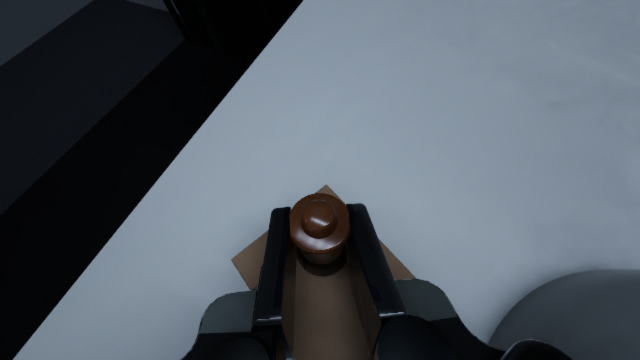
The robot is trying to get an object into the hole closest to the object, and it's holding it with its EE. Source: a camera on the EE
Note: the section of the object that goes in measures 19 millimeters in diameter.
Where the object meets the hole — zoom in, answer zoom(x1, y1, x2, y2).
zoom(280, 200, 390, 310)
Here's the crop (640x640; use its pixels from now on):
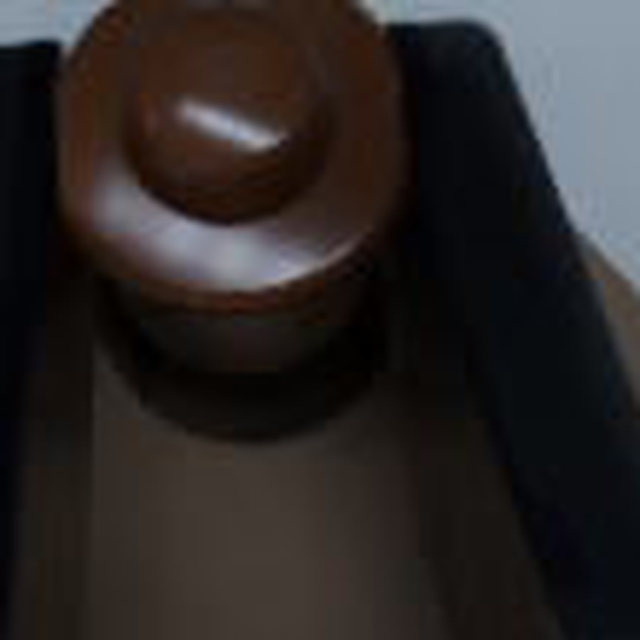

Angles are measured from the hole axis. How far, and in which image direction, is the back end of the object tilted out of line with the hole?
2° to the right

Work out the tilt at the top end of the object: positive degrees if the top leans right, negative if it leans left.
+2°

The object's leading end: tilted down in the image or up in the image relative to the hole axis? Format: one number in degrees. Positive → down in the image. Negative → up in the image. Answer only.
+3

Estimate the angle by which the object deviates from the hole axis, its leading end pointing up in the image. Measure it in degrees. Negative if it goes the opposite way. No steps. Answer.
-3

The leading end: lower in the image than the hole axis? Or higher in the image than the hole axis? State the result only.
higher

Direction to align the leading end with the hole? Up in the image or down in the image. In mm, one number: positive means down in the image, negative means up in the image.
+2
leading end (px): (240, 244)
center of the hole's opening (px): (247, 278)
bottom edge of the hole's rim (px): (248, 445)
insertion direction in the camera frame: [0.06, 0.44, 0.90]
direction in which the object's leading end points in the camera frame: [0.03, 0.49, 0.87]

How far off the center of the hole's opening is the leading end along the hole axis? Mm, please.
Unclear from nearly end-on: about 0 to 7 mm. A side view would help.
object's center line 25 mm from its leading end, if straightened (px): (213, 140)
